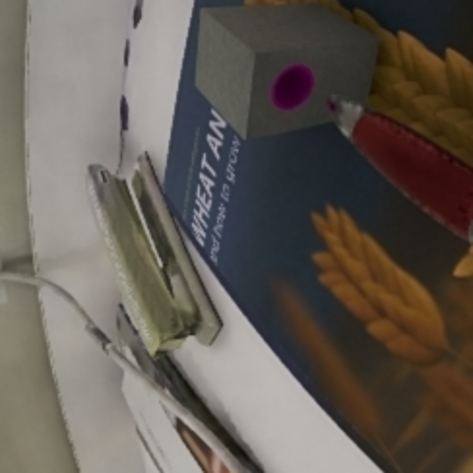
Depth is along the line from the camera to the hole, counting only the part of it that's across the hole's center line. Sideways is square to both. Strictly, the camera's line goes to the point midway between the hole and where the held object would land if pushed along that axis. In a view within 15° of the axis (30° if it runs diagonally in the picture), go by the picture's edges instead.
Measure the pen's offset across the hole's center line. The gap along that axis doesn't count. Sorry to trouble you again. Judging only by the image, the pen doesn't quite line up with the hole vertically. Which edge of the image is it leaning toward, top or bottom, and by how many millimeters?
Top, 3.3 mm
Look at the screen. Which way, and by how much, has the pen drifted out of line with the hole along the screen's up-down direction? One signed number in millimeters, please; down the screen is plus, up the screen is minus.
-3.3 mm
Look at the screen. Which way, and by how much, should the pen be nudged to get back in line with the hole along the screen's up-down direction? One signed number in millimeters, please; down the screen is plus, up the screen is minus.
+3.3 mm
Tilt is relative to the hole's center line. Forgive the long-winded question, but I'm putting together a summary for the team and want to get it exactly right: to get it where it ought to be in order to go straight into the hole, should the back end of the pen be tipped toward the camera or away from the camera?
Away
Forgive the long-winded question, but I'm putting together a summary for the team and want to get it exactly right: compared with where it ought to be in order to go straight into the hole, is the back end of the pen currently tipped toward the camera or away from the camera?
Toward
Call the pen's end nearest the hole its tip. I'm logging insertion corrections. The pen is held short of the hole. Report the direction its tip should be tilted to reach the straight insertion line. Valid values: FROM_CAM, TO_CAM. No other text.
TO_CAM
